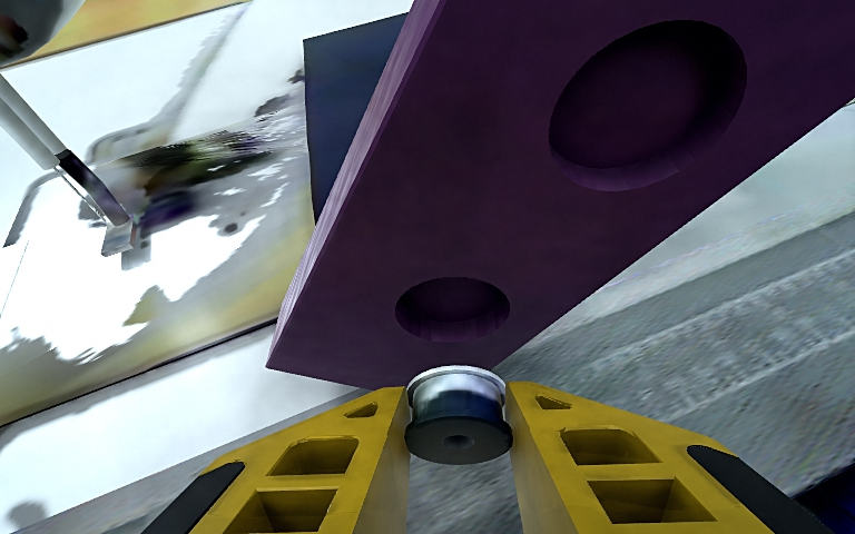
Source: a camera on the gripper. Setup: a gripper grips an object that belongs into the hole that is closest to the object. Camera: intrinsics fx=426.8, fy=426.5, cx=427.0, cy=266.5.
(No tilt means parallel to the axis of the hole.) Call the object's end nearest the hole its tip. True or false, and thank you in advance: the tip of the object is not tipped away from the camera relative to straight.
False

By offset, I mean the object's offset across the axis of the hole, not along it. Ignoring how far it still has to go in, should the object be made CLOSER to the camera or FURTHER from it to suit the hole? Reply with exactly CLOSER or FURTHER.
CLOSER

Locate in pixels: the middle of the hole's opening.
[452, 312]

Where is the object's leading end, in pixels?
[456, 393]

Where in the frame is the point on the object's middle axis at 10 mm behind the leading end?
[458, 438]

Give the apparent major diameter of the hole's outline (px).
115

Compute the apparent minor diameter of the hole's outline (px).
65

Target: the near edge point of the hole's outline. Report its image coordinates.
[450, 276]

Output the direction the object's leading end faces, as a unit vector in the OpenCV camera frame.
[0.02, -0.69, 0.73]

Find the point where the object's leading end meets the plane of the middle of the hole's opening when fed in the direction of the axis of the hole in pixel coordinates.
[452, 320]

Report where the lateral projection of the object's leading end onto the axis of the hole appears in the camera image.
[455, 387]

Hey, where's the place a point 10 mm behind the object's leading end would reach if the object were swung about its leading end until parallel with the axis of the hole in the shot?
[458, 440]

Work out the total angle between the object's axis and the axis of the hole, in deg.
6
